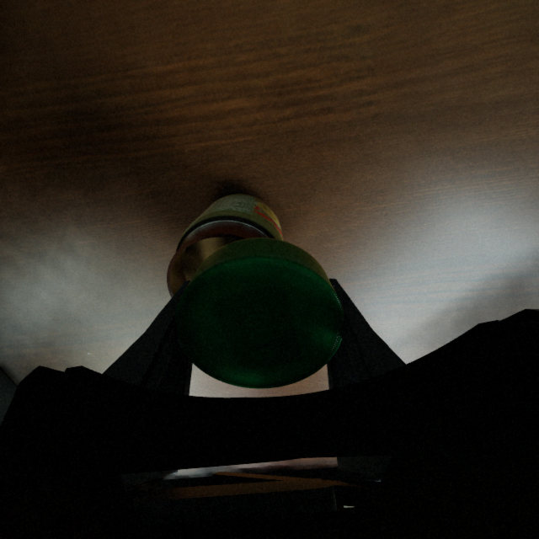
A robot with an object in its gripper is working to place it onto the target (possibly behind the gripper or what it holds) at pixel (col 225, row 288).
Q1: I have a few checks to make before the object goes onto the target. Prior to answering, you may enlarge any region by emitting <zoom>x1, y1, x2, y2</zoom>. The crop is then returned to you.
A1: <zoom>140, 130, 450, 440</zoom>
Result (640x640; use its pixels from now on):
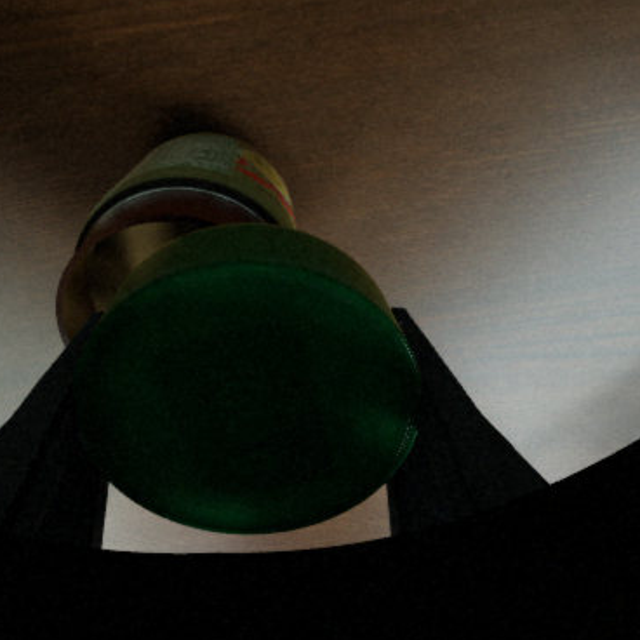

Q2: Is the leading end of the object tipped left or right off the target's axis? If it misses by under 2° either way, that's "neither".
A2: neither

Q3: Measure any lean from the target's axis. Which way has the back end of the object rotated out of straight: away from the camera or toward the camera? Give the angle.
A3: Toward the camera, 2°

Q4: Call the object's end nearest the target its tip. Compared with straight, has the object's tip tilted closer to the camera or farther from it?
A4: Farther from the camera.

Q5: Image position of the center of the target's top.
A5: (177, 327)

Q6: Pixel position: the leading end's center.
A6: (250, 360)

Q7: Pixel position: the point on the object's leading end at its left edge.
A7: (102, 338)

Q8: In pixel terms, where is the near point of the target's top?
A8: (191, 215)

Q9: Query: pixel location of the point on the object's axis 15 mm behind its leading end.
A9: (249, 404)

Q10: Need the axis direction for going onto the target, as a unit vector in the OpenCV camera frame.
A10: [0.00, -0.48, 0.88]

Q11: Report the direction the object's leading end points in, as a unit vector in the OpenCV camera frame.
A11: [-0.01, -0.46, 0.89]

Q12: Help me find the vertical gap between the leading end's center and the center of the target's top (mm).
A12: 11.1 mm

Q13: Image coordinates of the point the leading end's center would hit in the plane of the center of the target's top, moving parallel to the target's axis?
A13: (251, 332)

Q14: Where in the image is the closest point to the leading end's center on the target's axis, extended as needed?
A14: (169, 355)
